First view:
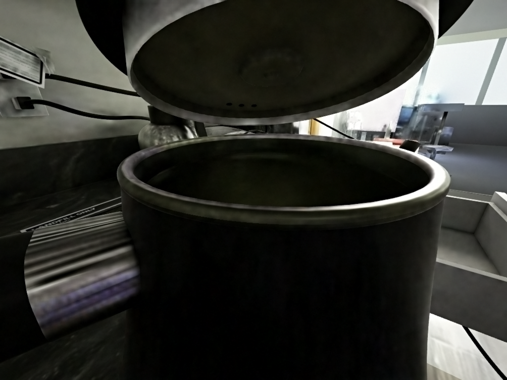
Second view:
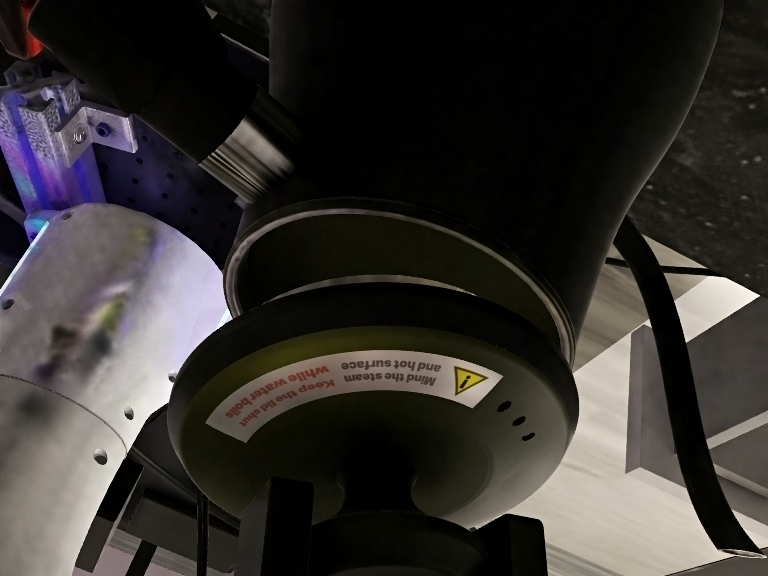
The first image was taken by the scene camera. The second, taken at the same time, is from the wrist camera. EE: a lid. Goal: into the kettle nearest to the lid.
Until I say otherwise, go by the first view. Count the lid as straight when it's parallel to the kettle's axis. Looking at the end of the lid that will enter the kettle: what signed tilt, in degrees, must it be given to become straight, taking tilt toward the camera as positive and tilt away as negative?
-17°
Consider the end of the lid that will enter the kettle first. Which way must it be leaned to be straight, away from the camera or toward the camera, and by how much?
Away from the camera, 17°
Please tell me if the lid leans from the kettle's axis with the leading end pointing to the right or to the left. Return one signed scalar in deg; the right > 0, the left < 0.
5
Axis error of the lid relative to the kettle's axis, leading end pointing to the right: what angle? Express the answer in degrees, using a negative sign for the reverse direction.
5
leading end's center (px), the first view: (271, 96)
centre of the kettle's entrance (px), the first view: (273, 149)
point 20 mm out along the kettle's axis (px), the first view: (275, 75)
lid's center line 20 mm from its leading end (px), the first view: (268, 20)
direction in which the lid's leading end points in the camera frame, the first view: [0.06, 1.00, 0.08]
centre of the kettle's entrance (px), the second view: (390, 337)
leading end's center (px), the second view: (373, 389)
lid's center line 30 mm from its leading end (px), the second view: (378, 519)
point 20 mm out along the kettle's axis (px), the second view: (367, 412)
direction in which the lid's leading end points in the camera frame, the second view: [-0.04, -0.70, 0.71]
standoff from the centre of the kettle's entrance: 14.7 mm
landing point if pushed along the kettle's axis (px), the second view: (390, 335)
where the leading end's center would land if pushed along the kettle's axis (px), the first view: (270, 149)
